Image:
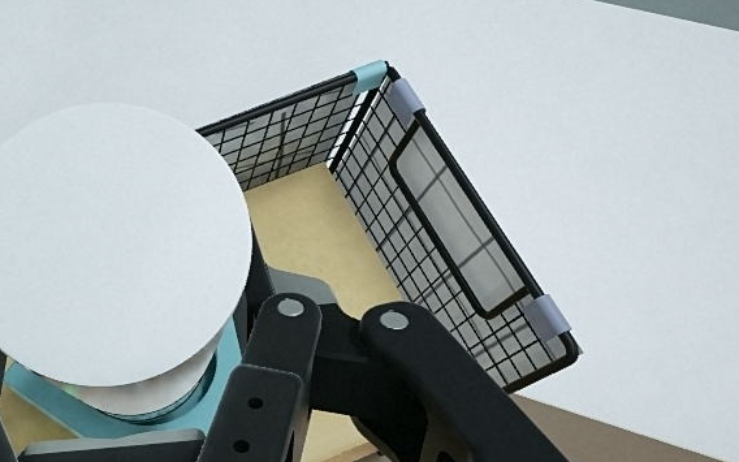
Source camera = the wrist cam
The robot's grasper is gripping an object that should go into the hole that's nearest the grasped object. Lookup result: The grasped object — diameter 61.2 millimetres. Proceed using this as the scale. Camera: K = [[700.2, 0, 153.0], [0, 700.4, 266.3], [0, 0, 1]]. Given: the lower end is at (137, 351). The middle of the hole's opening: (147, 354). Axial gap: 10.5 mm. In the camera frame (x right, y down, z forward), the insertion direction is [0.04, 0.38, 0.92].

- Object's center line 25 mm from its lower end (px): (134, 343)
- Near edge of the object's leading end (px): (152, 420)
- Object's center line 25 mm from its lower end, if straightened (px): (133, 334)
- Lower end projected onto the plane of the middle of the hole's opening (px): (138, 357)
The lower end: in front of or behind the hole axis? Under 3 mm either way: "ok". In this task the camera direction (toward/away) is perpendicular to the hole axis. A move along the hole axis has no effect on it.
ok
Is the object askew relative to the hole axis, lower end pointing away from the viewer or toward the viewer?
Away
